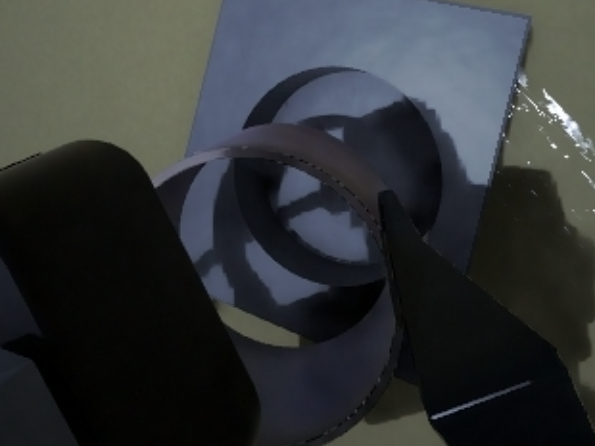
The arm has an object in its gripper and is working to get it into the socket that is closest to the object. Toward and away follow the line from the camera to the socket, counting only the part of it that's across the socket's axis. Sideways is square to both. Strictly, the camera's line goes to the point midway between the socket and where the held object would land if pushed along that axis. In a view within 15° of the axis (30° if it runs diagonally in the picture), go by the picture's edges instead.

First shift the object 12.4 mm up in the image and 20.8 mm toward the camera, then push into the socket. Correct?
Not yet. Swing the object's tail end 10 degrees up in the image and 6 degrees away from the camera, pivoting on its leading end. Then make that move, and slide it straight in.
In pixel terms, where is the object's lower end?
[283, 239]
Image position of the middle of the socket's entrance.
[331, 174]
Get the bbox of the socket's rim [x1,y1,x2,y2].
[233, 66, 442, 286]
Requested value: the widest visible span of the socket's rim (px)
221
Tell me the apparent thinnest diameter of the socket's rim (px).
206
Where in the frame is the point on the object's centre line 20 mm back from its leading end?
[270, 261]
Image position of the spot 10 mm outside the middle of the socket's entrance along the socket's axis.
[323, 177]
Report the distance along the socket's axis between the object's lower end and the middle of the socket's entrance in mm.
18.2 mm
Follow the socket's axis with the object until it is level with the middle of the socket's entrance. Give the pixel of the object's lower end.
[300, 228]
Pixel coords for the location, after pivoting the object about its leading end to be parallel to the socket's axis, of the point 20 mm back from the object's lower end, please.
[259, 253]
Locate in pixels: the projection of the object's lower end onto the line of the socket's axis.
[316, 180]
